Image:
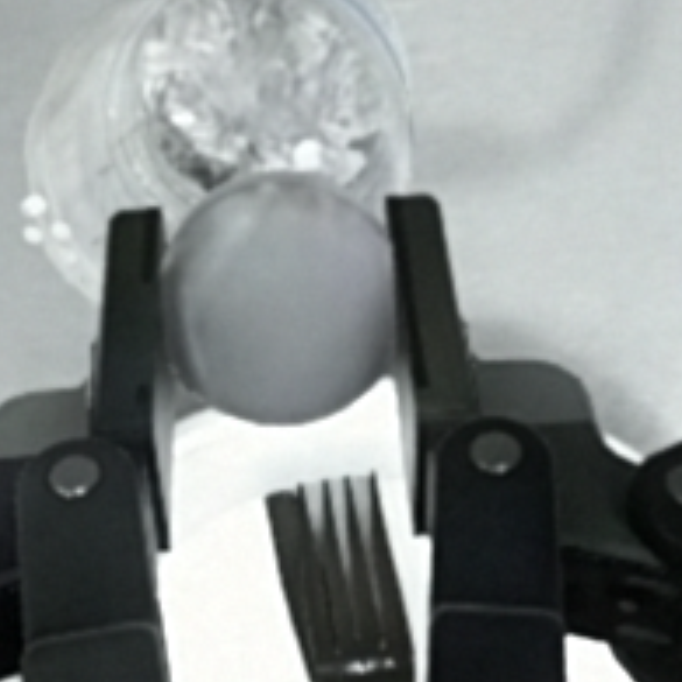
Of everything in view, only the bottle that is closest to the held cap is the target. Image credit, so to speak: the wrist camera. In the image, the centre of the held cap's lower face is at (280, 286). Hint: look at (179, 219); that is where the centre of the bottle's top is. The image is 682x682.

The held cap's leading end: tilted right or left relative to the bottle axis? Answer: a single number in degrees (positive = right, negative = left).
-4
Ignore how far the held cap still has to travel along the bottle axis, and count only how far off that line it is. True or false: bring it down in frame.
False
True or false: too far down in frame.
True
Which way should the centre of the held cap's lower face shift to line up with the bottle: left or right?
left
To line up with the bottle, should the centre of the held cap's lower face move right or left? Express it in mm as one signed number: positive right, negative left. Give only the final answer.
-13
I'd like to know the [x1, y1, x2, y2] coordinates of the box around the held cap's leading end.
[160, 167, 400, 401]
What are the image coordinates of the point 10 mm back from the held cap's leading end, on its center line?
(280, 304)
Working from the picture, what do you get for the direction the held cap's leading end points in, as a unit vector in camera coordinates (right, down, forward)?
[-0.02, -0.18, 0.98]
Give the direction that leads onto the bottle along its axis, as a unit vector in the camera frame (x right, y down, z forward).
[0.04, -0.19, 0.98]
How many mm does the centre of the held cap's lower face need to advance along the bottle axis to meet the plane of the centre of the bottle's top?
Unclear when looking along the axis: roughly 0 to 13 mm. A side view would settle it.
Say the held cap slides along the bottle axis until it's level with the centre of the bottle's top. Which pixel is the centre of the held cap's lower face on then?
(284, 272)
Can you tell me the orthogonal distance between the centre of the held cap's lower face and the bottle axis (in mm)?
15 mm
